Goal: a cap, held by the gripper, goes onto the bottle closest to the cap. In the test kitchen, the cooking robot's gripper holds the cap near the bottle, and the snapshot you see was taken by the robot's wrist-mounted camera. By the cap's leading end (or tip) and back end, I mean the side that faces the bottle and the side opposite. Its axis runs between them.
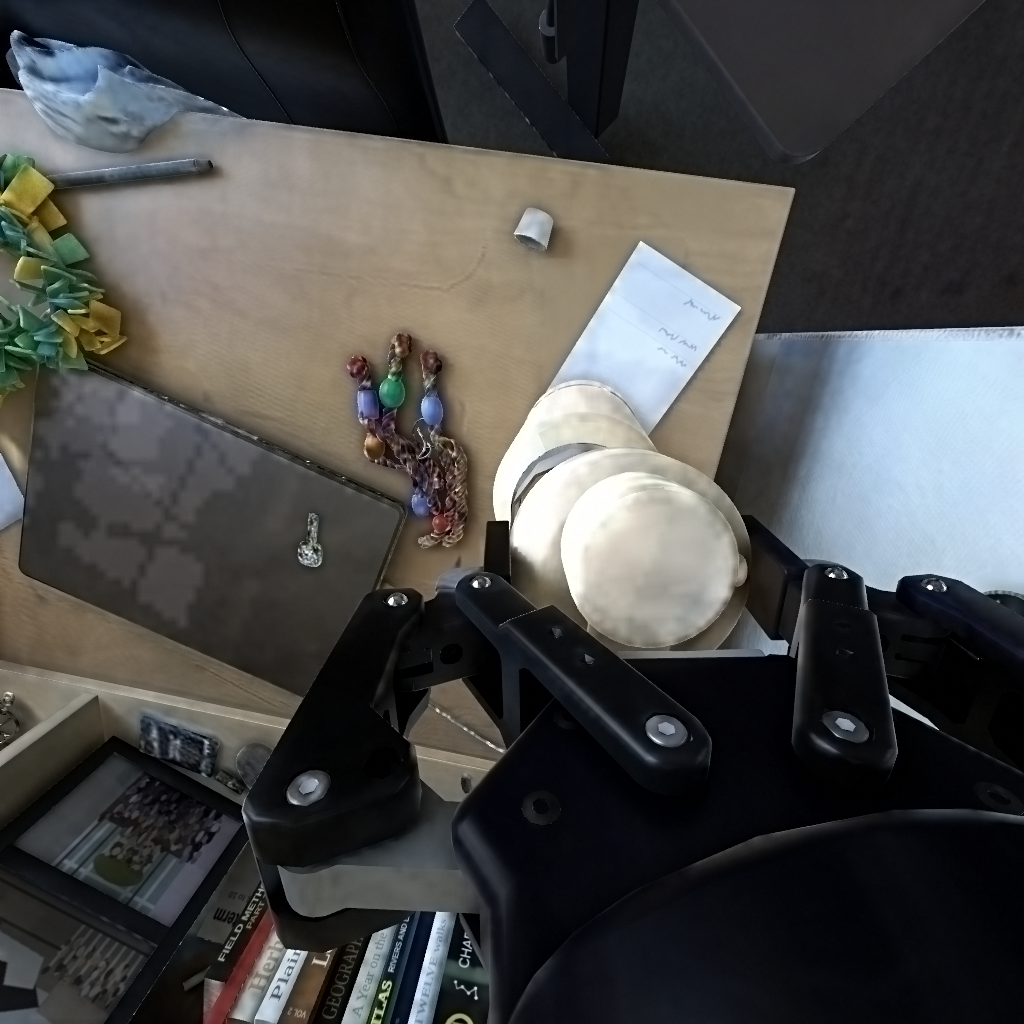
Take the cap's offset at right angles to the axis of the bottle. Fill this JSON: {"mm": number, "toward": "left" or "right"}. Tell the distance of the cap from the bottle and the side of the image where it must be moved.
{"mm": 12.2, "toward": "left"}

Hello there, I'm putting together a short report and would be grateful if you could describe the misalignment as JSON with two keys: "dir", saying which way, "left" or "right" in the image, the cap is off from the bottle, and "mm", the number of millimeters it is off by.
{"dir": "right", "mm": 12.2}

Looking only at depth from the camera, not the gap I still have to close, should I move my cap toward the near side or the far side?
Toward the far side.

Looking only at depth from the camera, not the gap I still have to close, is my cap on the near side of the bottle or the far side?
It's on the near side.

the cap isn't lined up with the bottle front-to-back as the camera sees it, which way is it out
forward, toward the camera

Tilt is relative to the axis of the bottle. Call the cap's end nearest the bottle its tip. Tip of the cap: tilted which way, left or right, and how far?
7° to the left

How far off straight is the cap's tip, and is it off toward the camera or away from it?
5°, away from the camera
